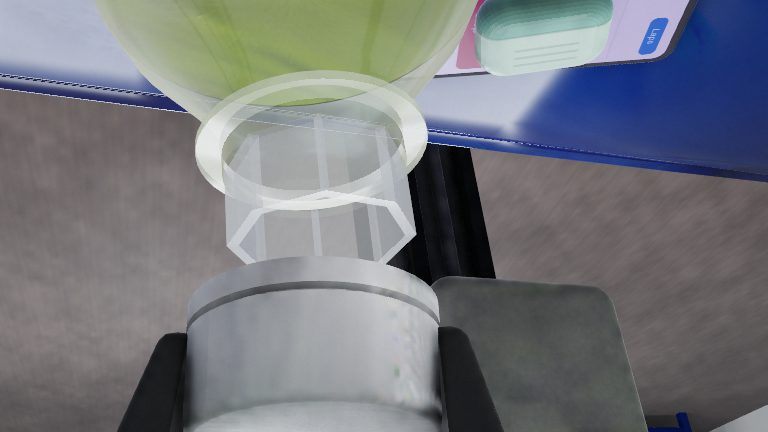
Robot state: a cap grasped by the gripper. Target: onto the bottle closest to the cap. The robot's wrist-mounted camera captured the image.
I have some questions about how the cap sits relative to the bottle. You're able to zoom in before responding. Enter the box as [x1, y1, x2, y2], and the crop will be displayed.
[190, 82, 540, 432]
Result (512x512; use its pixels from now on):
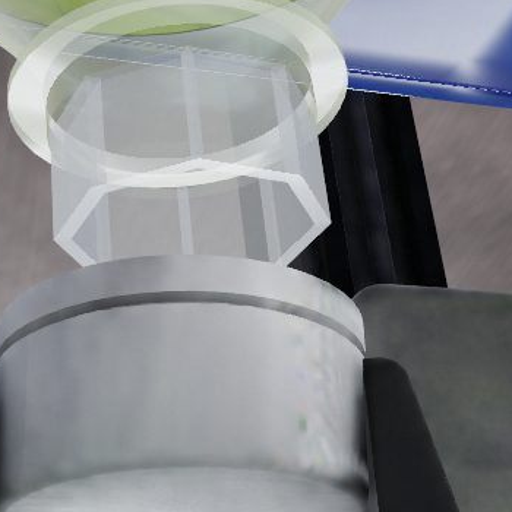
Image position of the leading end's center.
x=182, y=337
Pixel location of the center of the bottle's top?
x=193, y=231
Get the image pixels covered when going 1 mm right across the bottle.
11.2
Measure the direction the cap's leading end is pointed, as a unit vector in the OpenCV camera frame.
[-0.04, -0.87, 0.49]
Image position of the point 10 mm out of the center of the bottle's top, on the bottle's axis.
x=202, y=334
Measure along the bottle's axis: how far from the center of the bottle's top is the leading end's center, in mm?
10 mm
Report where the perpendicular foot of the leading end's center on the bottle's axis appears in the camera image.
x=203, y=335
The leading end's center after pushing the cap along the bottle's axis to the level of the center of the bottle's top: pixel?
x=173, y=232
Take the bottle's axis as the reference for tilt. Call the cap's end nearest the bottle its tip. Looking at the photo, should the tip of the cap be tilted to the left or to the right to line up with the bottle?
To the left.
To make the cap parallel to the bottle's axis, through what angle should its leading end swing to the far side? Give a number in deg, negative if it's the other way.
0
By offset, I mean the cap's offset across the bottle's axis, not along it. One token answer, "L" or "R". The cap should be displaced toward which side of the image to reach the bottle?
R
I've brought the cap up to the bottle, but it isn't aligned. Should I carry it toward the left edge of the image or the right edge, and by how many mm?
The right edge, 2 mm
